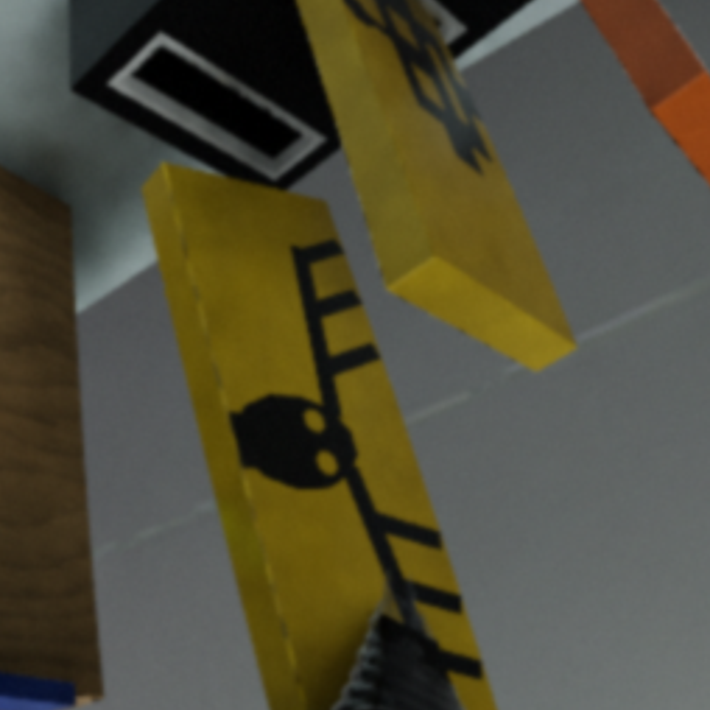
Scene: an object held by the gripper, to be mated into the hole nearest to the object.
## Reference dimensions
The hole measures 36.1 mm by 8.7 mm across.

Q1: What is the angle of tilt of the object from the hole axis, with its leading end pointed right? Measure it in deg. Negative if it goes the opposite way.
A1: -5
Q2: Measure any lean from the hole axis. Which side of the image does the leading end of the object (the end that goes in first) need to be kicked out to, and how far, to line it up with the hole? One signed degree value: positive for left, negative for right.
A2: -5°
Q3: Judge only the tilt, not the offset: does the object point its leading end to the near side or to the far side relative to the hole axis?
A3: near side
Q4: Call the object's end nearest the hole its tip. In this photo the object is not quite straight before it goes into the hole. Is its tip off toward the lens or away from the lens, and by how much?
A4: Toward the lens, 7°
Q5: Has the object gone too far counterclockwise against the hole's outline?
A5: Yes
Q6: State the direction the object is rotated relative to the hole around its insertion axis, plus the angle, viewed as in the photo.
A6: counterclockwise, 10°
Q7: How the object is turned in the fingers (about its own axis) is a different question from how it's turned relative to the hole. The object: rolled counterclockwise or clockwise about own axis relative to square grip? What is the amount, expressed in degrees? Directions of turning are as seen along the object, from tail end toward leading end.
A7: 6° counterclockwise
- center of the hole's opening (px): (222, 112)
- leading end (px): (238, 193)
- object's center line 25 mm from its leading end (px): (277, 324)
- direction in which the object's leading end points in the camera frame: [-0.24, -0.83, 0.50]
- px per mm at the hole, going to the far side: 4.1
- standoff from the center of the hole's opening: 19.7 mm
